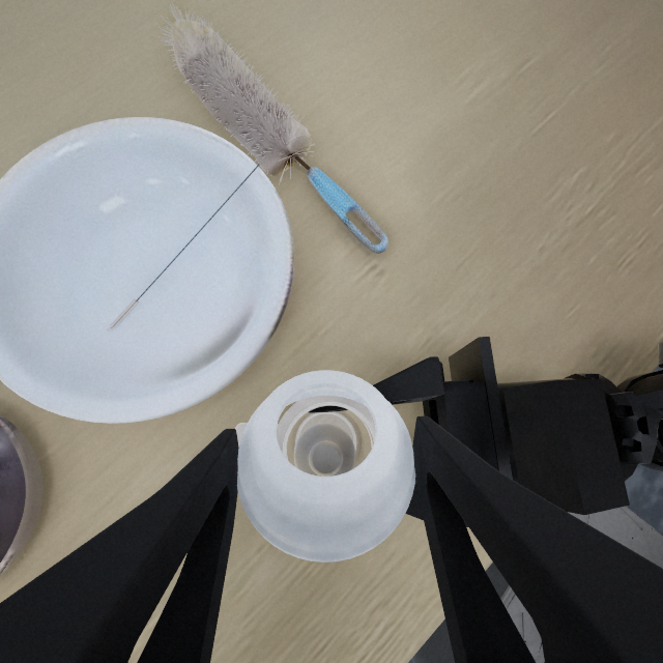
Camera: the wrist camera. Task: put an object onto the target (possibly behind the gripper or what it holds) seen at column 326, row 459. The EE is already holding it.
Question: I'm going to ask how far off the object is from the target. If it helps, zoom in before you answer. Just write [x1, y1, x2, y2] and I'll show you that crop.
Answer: [180, 330, 450, 600]
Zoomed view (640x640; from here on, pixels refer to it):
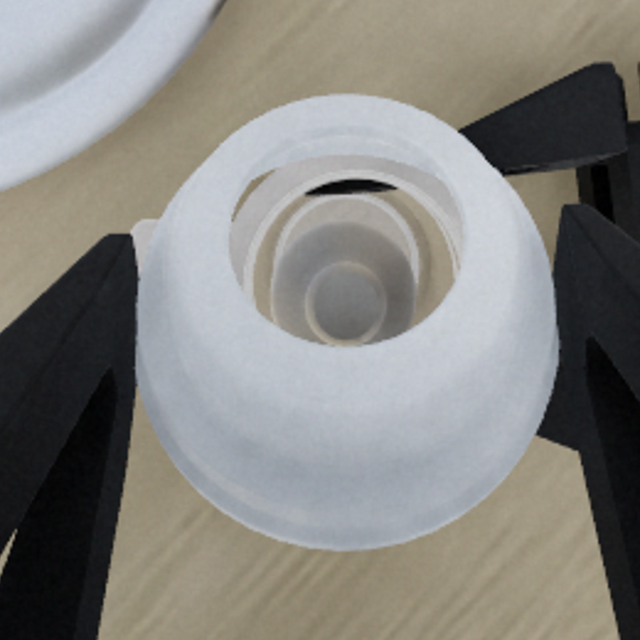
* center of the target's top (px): [346, 306]
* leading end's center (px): [346, 315]
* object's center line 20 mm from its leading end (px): [347, 243]
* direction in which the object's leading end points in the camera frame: [-0.01, 0.65, 0.76]

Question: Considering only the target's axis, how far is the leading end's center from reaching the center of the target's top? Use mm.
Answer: Unclear when looking along the axis: probably 9 to 24 mm. A look from the side would help.
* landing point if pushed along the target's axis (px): [343, 302]
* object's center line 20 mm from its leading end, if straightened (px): [350, 333]

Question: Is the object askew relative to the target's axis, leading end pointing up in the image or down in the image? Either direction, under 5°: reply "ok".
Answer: down

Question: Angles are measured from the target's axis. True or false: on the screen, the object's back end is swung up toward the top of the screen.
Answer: True
